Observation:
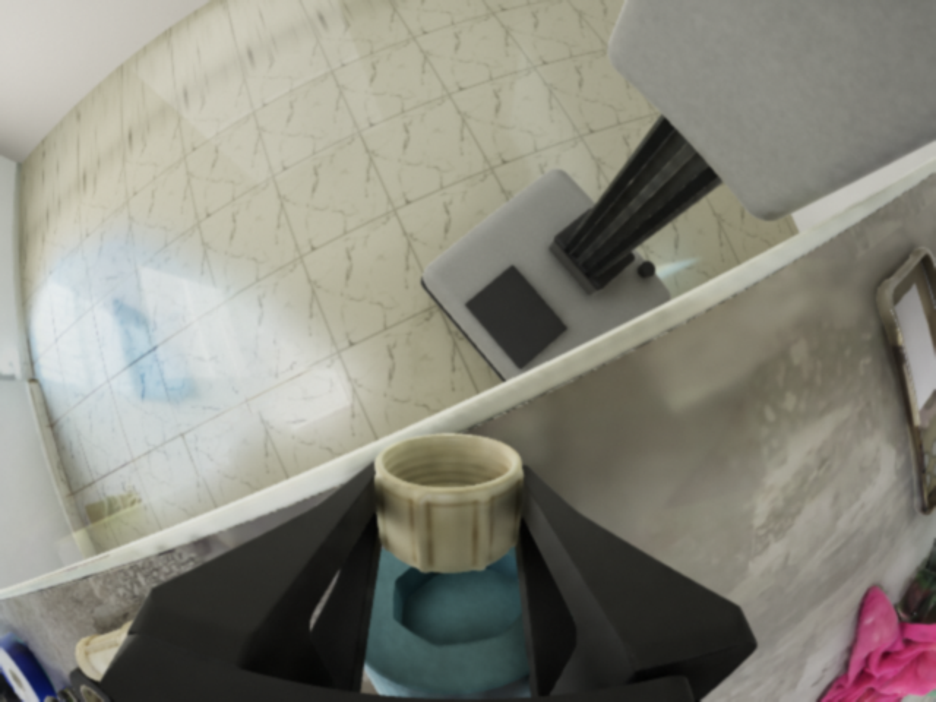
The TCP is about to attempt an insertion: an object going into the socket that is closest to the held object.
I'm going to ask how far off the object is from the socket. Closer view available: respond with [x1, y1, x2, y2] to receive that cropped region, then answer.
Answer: [290, 370, 610, 690]
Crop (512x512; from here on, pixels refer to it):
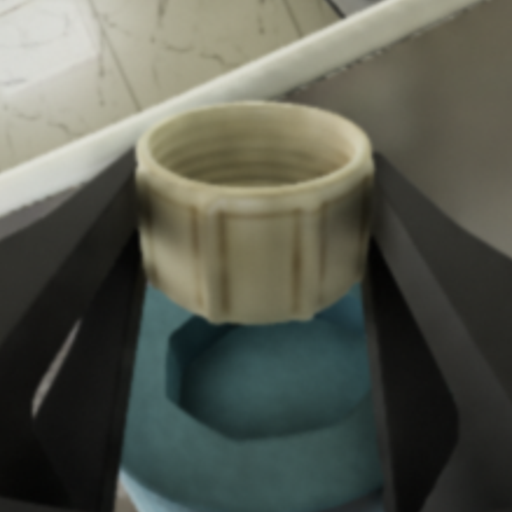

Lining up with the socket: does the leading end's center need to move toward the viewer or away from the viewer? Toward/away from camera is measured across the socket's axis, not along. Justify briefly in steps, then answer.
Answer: Leading end at (255, 267), socket at (273, 352)
Gap along the axis ≈ 18.7 mm
Pushed straight in, it lands at (271, 339)
Its miss has a component of 13.4 px away from the viewer
Scale that way ≈ 3.63 px/mm
Offset = 13.4 / 3.63 = 3.7 mm
So: Toward

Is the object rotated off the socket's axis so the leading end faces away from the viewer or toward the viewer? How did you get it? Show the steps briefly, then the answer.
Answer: Leading end at (255, 267)
20 mm back along its center line: (254, 167)
If it were straight, that would be at (235, 174)
The difference has a component of 4.8 px away from the viewer
At about 3.1 px/mm, that's 4.8 / 3.1 = 1.5 mm
Its tail end leans asin(1.5 / 20) = 4° that way, so its leading end points toward the viewer
So: Toward

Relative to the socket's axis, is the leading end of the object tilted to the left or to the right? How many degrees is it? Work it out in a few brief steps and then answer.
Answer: Leading end at (255, 267)
20 mm back along its center line: (254, 167)
If it were straight, that would be at (235, 174)
The difference has a component of 19.3 px to the right
At about 6.14 px/mm, that's 19.3 / 6.14 = 3.1 mm
Its tail end leans asin(3.1 / 20) = 9° that way, so its leading end points to the left
So: Left, 9 degrees
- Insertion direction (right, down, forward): [0.14, 0.96, 0.25]
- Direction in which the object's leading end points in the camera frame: [0.00, 0.99, 0.15]
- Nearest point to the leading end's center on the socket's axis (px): (257, 280)
